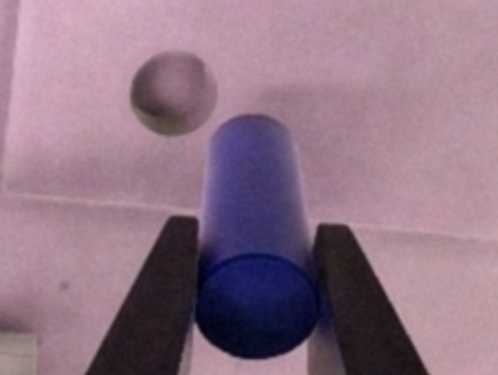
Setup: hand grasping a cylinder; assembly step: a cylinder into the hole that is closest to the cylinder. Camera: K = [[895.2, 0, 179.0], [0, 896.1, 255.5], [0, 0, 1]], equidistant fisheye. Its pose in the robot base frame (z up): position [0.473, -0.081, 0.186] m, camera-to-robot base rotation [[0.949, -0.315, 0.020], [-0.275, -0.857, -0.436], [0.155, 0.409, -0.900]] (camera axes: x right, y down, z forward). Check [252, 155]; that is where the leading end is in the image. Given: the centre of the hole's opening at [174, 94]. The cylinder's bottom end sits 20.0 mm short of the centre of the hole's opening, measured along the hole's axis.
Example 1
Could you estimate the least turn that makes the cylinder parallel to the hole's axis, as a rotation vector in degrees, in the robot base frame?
[-1, 14, 0]
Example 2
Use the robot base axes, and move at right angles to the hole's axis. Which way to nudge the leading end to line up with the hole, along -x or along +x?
-x
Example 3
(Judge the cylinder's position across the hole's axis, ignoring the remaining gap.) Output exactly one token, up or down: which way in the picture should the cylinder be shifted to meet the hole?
up
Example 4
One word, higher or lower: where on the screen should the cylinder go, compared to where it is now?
higher
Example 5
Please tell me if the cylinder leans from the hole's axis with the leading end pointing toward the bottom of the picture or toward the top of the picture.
up
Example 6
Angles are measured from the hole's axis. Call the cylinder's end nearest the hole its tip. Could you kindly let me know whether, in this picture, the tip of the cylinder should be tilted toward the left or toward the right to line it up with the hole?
The tip should be tilted toward the left.
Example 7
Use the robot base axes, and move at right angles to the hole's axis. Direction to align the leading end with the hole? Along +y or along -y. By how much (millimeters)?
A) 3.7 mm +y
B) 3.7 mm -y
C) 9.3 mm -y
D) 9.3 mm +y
D
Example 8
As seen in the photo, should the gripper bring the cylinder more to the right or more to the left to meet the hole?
It should bring it more to the left.
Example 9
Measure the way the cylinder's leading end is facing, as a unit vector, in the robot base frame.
[0.23, 0.02, -0.97]
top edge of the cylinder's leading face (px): [253, 112]
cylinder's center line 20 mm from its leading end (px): [253, 205]
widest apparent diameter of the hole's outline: 87 px
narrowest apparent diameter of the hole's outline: 83 px
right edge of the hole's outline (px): [217, 92]
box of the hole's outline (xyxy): [130, 51, 217, 136]
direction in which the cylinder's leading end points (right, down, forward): [0.07, -0.49, 0.87]
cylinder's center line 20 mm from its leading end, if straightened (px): [282, 195]
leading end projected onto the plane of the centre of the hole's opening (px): [229, 124]
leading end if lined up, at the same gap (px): [192, 122]
